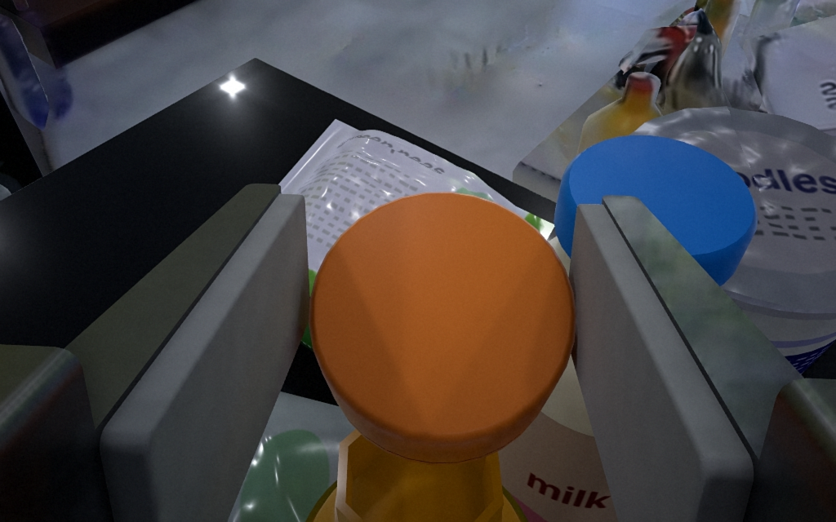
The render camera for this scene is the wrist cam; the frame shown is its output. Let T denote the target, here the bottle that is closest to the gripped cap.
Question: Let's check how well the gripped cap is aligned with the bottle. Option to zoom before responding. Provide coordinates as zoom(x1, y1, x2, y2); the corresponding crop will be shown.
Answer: zoom(200, 102, 620, 522)
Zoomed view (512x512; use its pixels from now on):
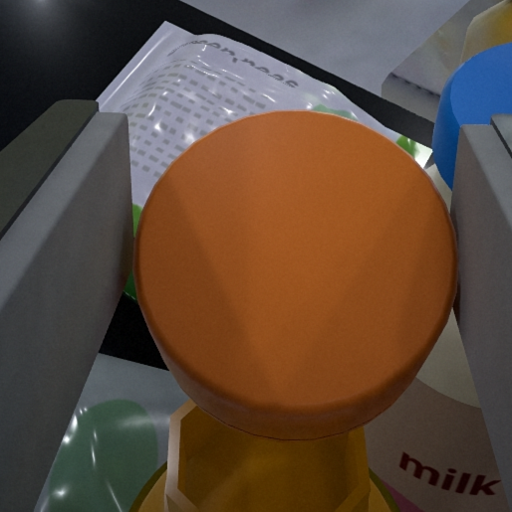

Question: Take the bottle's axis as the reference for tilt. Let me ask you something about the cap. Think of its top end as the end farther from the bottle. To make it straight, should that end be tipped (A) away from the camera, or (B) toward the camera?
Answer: A

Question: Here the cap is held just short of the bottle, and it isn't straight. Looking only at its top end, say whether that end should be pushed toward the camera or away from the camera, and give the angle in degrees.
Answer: Away from the camera, 19°

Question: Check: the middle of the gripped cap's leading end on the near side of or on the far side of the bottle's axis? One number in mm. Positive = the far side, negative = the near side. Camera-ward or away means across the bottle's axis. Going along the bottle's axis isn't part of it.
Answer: 9.0

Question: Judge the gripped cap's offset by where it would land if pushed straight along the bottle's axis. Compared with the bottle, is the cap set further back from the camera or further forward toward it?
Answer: Further back

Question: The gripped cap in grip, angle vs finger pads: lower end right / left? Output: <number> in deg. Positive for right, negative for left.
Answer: 0

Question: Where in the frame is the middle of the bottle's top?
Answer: [267, 451]

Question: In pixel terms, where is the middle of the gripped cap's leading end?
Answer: [292, 299]

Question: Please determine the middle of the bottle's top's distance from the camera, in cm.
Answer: 11.2 cm

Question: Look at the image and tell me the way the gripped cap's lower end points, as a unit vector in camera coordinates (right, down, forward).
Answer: [0.02, 0.40, 0.92]

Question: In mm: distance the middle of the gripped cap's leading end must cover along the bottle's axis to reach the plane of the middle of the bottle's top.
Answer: 20.4 mm

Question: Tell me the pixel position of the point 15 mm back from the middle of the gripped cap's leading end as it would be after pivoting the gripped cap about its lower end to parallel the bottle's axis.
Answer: [297, 214]

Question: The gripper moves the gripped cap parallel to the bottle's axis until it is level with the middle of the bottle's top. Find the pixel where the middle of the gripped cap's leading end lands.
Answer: [288, 389]
